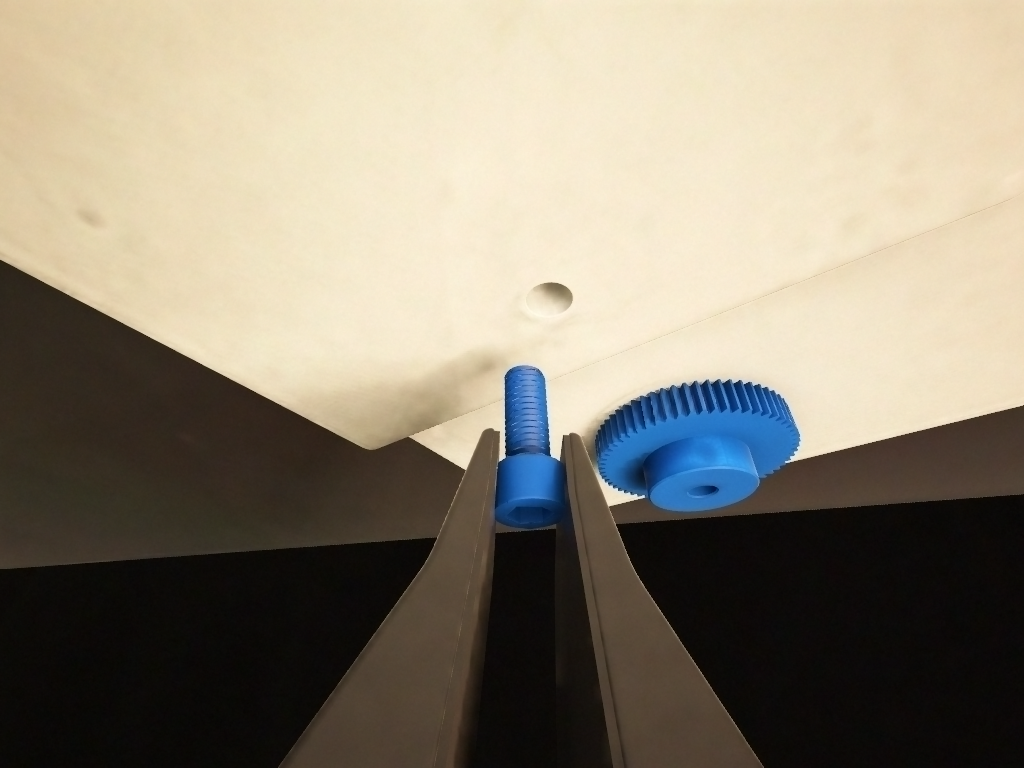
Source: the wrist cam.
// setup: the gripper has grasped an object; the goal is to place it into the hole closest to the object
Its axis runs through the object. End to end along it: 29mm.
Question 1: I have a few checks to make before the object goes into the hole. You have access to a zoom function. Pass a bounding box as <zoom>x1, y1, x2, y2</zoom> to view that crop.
<zoom>400, 190, 730, 520</zoom>
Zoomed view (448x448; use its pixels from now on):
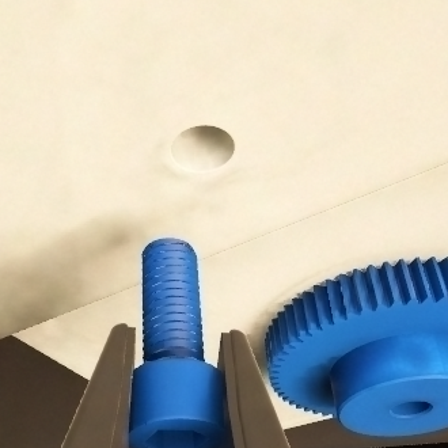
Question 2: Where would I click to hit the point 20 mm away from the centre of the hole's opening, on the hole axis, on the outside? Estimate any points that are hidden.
(211, 262)
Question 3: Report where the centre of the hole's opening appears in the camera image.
(202, 150)
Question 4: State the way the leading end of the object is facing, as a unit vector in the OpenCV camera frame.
[-0.02, -0.79, 0.61]
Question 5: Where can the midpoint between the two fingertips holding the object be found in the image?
(180, 359)
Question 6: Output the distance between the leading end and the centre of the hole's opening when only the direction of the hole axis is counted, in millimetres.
11
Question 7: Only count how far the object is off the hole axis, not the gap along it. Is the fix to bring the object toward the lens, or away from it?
Toward the lens, 10 mm.
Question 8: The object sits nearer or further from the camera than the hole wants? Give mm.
Further, 10 mm.
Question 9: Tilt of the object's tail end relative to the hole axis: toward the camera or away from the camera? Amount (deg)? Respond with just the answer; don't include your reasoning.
1° toward
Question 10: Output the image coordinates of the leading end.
(169, 255)
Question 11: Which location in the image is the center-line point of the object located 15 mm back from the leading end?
(173, 343)
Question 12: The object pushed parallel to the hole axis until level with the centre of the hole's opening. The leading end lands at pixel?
(167, 199)
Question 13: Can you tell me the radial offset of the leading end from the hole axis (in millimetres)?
12
